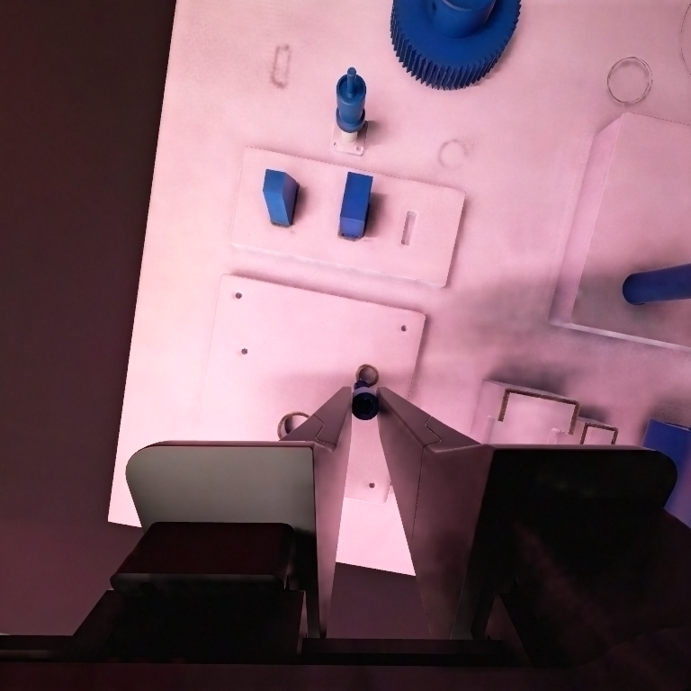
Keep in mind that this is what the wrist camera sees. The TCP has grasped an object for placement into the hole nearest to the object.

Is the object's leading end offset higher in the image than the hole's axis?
No
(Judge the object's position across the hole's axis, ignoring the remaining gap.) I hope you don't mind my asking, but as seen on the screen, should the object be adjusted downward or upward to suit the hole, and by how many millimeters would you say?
Upward, 5.8 mm
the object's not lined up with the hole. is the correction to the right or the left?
to the right
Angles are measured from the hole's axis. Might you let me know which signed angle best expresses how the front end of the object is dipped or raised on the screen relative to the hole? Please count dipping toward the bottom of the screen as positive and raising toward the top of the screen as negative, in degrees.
-3°
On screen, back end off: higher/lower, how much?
Lower, 3°
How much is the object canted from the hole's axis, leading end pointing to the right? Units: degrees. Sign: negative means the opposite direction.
0
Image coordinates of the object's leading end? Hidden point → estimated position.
[361, 386]
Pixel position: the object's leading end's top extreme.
[361, 379]
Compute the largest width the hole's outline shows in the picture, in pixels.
17 px
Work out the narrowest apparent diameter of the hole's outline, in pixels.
17 px
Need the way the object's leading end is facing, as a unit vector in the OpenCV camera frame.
[0.00, -0.13, 0.99]
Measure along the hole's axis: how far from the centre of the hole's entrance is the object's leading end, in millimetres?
Can't tell exactly from nearly end-on: about 0 to 5 mm. A look from the side would help.
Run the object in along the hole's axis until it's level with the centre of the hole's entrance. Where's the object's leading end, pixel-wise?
[360, 386]
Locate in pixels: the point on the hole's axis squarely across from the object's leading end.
[367, 376]
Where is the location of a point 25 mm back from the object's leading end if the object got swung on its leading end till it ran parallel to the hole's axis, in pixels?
[365, 400]
